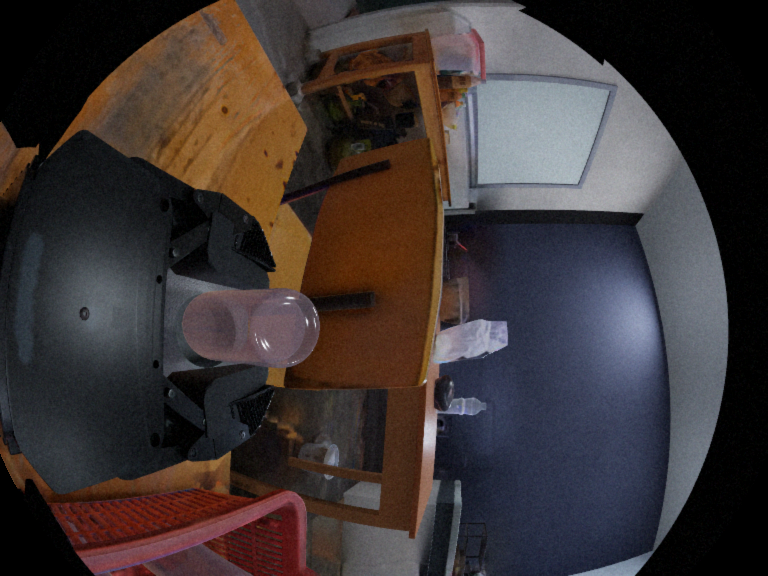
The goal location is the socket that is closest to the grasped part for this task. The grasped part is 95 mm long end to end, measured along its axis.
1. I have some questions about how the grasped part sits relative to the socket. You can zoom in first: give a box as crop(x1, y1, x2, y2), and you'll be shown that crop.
crop(130, 210, 380, 460)
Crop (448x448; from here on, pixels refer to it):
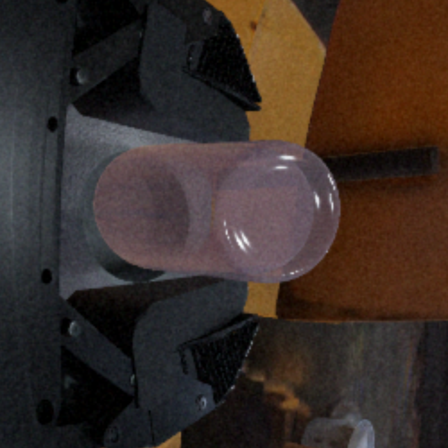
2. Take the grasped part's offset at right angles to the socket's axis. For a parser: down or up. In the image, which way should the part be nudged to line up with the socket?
down
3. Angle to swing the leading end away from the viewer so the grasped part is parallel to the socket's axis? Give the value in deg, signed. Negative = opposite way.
-17
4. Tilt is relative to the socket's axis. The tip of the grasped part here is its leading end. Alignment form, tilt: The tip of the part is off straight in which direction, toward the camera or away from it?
The tip is off straight by 17° away from the camera.
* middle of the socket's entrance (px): (140, 219)
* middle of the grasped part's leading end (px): (158, 207)
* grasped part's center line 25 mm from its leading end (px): (184, 209)
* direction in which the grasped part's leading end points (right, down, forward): [-0.86, 0.07, 0.51]
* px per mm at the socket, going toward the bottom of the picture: 2.1
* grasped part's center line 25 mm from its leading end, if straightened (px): (197, 209)
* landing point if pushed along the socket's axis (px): (141, 206)
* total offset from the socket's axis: 6 mm
